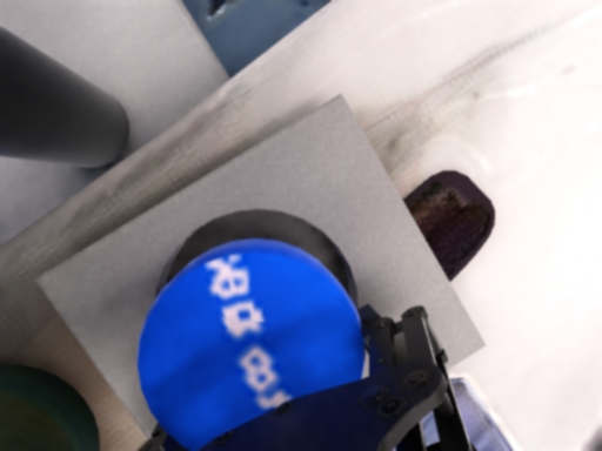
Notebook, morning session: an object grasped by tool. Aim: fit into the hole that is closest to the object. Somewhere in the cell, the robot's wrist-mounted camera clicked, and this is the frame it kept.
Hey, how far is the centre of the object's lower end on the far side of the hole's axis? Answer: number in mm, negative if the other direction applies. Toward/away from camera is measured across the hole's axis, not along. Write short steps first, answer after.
Leading end at [255, 333], hole at [258, 311]
Gap along the axis ≈ 2.5 mm
Pushed straight in, it lands at [255, 331]
Its miss has a component of 20.8 px away from the camera
Scale that way ≈ 2.55 px/mm
Offset = 20.8 / 2.55 = 8.2 mm
=> 8.2
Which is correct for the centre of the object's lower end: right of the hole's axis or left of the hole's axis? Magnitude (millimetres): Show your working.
Leading end at [255, 333], hole at [258, 311]
Gap along the axis ≈ 2.5 mm
Pushed straight in, it lands at [255, 331]
Its miss has a component of 1.4 px left
Scale that way ≈ 2.62 px/mm
Offset = 1.4 / 2.62 = 0.5 mm
=> 0.5 mm left
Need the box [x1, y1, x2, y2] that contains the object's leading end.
[156, 238, 350, 424]
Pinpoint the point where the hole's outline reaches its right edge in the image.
[358, 314]
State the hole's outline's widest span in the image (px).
206
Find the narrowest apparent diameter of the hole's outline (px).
198
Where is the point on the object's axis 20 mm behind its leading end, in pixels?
[254, 356]
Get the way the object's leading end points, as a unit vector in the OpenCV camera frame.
[-0.08, -0.12, 0.99]
